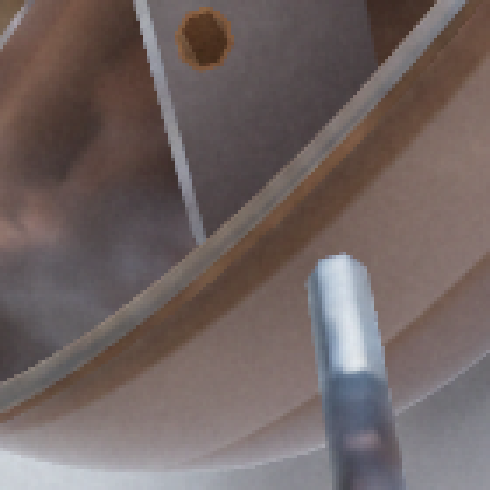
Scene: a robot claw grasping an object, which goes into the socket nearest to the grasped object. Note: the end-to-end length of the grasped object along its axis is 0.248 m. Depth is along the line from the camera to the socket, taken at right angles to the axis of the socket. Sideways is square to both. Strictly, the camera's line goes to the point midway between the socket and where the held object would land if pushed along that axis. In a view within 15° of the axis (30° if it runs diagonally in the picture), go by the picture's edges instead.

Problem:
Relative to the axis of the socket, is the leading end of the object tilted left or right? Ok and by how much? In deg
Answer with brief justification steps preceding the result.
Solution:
Leading end at (338, 285)
30 mm back along its center line: (357, 407)
If it were straight, that would be at (401, 397)
The difference has a component of 42.8 px left
At about 9.76 px/mm, that's 42.8 / 9.76 = 4.4 mm
Its tail end leans asin(4.4 / 30) = 8° that way, so its leading end points right
Final answer: Right, 8°
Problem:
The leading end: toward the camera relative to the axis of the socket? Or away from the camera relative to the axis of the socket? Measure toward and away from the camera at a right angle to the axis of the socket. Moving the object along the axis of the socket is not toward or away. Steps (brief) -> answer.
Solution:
Leading end at (338, 285), socket at (204, 39)
Gap along the axis ≈ 120.9 mm
Pushed straight in, it lands at (191, 21)
Its miss has a component of 22.6 px toward the camera
Scale that way ≈ 5.72 px/mm
Offset = 22.6 / 5.72 = 4.0 mm
Final answer: Toward
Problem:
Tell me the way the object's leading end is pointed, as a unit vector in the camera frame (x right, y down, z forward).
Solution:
[-0.07, -0.55, 0.83]
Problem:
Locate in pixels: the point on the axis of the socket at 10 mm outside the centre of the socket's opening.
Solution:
(213, 55)
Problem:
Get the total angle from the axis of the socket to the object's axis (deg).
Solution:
9°
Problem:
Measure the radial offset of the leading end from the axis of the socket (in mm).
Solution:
4.0 mm
